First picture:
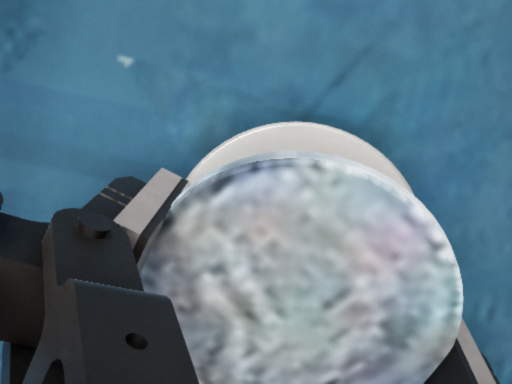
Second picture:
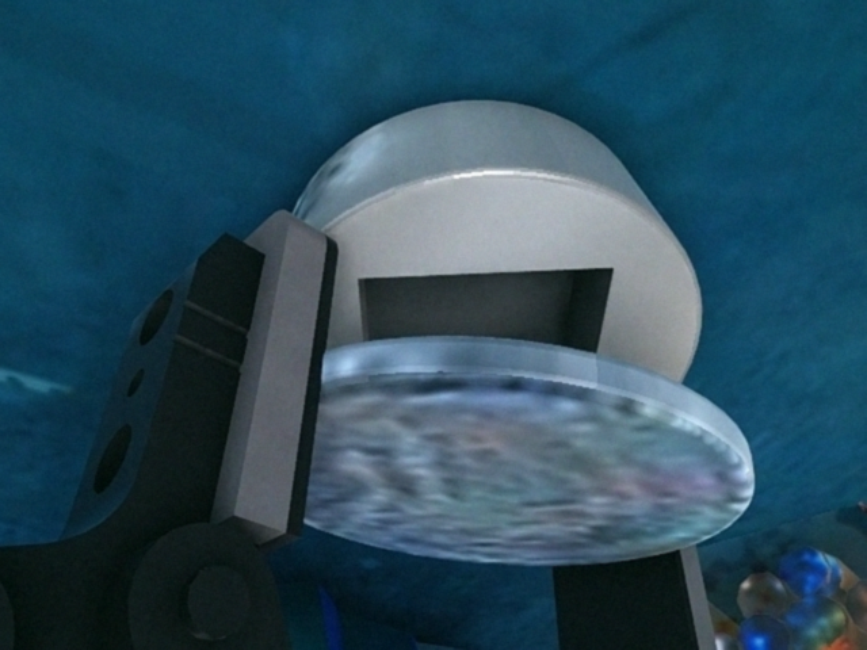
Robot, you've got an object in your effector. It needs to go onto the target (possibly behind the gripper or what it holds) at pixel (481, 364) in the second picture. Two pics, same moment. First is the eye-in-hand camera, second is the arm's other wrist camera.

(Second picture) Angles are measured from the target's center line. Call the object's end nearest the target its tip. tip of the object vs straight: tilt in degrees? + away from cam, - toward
-15°

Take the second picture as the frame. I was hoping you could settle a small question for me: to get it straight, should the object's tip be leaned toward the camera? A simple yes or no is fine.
No

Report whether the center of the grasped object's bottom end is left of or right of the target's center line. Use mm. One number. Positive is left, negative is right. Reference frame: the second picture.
2

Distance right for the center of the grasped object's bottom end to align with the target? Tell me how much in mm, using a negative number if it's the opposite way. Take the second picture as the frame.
2

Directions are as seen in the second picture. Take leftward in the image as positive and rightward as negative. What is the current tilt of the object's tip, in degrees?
-12°

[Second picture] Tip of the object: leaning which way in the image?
Right

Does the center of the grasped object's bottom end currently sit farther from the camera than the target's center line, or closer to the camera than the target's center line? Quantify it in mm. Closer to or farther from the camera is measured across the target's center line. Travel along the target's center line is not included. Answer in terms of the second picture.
6 mm farther

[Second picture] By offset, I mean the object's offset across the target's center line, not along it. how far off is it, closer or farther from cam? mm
farther, 6 mm
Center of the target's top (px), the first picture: (294, 254)
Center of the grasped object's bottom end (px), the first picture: (297, 295)
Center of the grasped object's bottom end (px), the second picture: (482, 462)
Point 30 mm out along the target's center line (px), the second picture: (514, 561)
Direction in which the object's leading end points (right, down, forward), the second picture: [0.10, -0.84, 0.53]
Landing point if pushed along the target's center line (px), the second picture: (472, 393)
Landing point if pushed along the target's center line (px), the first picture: (296, 279)
